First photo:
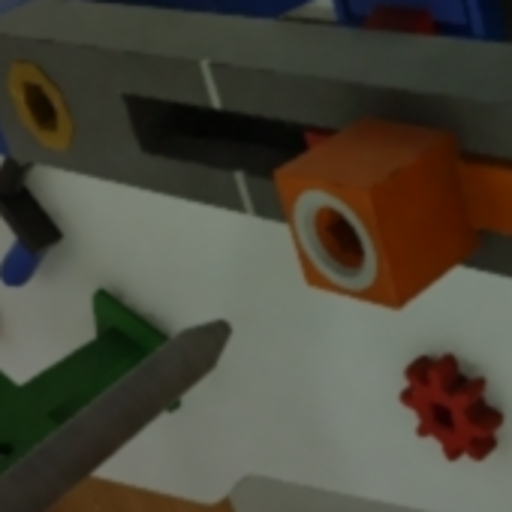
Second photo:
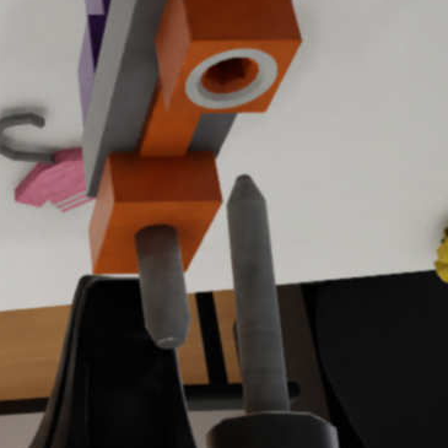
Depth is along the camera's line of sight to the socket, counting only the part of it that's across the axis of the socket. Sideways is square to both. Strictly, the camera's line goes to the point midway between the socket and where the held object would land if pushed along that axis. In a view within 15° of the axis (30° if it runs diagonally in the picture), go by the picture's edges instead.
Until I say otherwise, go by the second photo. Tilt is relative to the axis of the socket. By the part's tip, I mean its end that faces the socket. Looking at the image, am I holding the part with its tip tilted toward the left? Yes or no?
No
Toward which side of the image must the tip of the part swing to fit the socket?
Left
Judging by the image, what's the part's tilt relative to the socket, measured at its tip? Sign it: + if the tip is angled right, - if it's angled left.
5°
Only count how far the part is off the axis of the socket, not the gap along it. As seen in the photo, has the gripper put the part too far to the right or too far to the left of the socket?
It has put it too far to the left.
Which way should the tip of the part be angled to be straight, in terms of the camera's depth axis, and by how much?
Away from the camera, 2°
